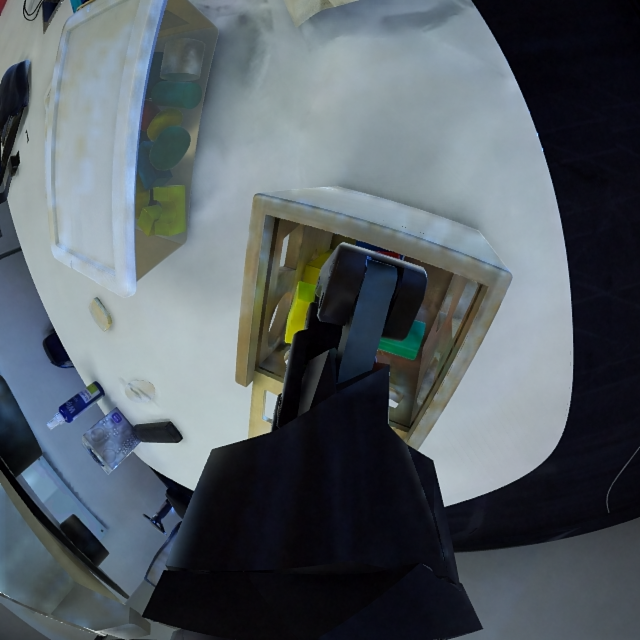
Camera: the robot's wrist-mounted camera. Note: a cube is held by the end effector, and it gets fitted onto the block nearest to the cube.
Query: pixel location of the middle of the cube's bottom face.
[314, 306]

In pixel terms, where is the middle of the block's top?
[318, 285]

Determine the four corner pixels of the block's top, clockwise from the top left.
[305, 264], [339, 275], [331, 307], [299, 295]

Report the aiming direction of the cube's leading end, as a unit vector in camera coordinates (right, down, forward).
[-0.04, -0.46, 0.89]

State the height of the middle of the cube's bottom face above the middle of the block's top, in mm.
47

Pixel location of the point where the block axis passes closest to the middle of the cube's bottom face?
[294, 307]

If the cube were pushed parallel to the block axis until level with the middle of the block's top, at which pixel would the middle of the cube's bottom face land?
[336, 284]

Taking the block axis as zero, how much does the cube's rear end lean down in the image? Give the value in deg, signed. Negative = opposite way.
1

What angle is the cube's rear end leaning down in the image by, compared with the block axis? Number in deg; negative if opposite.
1

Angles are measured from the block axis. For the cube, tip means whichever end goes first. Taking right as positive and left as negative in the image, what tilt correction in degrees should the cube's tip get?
23°

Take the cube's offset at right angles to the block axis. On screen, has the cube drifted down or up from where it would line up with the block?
Up

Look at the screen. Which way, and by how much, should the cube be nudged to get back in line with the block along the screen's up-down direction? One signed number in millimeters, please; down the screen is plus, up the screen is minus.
+3 mm

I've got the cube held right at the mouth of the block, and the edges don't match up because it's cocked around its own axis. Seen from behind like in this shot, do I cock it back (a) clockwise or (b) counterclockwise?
b

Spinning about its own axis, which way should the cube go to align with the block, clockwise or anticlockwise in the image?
It should go anticlockwise.
